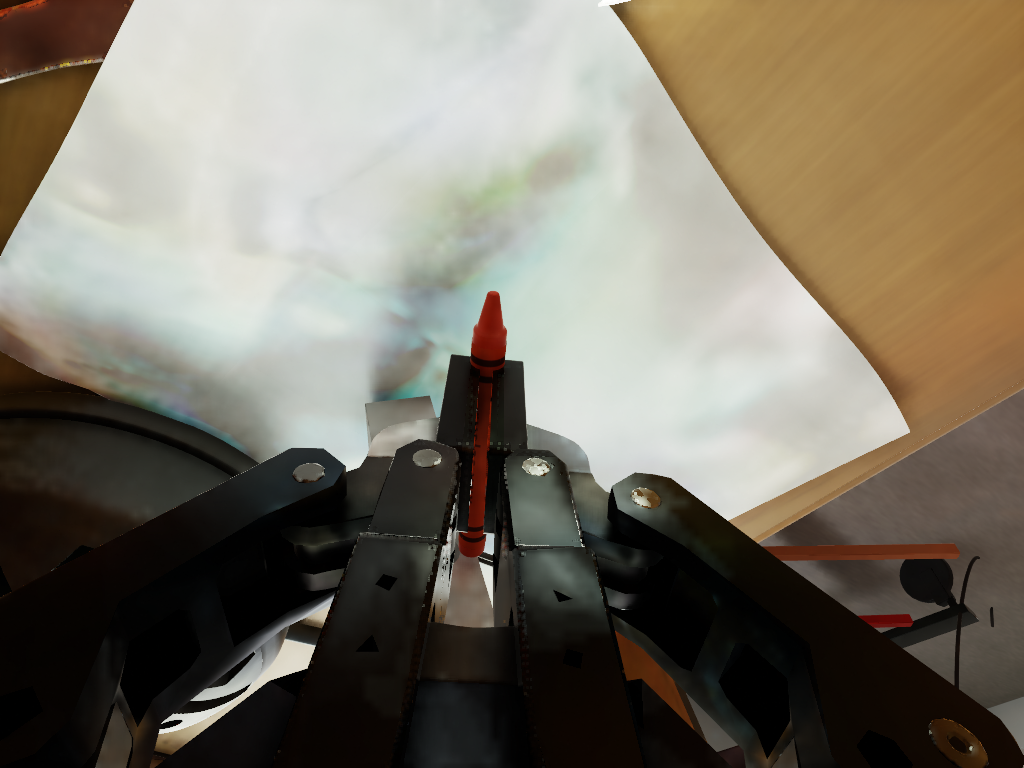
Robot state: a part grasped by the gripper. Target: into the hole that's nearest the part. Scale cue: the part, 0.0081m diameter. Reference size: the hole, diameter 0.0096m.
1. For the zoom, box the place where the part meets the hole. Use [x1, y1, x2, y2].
[390, 470, 540, 620]
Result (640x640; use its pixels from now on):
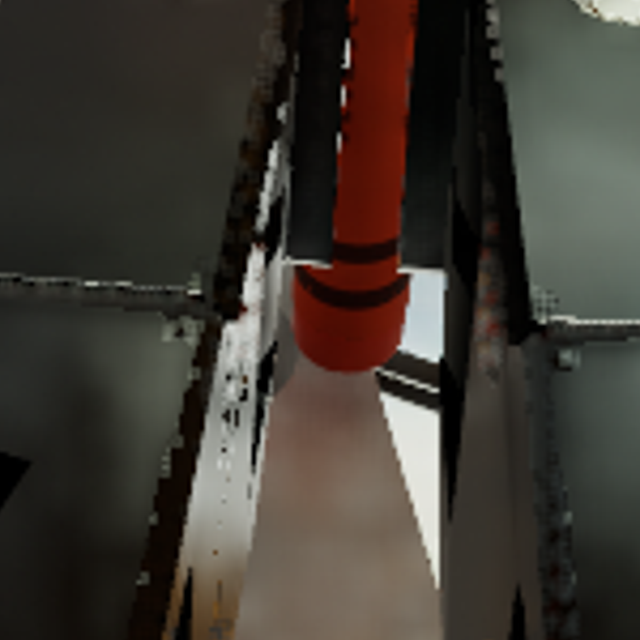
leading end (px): (347,332)
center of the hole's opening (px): (229,349)
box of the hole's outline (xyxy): [159, 291, 298, 409]
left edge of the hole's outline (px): (159,346)
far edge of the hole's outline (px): (234,291)
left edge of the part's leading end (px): (290,329)
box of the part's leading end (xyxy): [291, 288, 403, 377]
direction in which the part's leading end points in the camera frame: [-0.10, 0.83, 0.55]
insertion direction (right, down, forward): [-0.10, 0.77, 0.63]
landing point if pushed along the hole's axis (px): (345,356)
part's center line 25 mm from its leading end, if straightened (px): (368,96)
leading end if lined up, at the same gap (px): (230,324)
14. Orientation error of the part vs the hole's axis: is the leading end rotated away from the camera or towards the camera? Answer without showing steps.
towards
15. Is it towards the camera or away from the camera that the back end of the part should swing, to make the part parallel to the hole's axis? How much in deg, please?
towards, 6 deg
